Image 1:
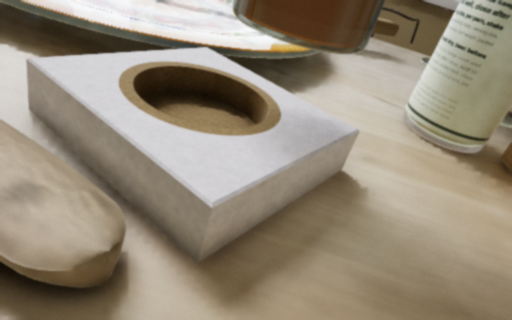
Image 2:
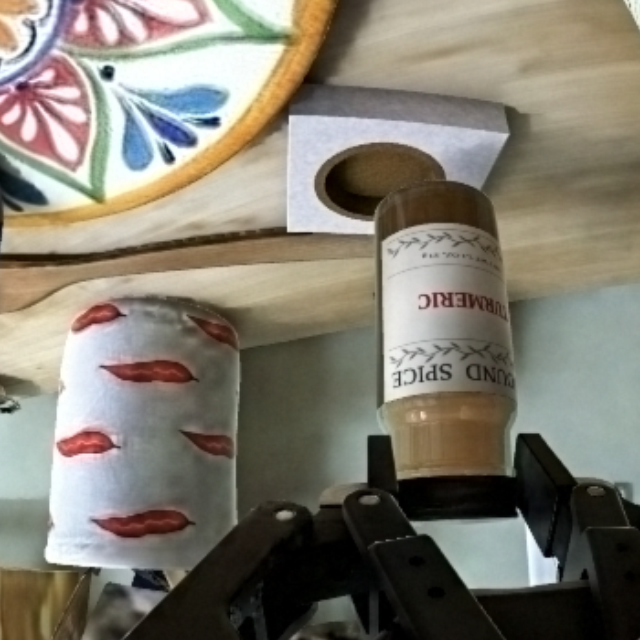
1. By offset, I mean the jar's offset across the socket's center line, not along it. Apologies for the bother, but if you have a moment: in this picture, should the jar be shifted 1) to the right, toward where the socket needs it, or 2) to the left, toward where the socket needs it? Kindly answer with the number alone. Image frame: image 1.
2
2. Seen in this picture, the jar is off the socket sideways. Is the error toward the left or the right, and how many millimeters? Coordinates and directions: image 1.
Toward the right, 25.3 mm
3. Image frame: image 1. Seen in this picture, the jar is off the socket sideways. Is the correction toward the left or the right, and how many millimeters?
Toward the left, 25.3 mm
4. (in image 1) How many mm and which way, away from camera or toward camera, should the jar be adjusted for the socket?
7.0 mm toward the camera.
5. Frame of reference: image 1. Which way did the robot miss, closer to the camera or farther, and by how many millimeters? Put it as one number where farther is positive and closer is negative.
+7.0 mm
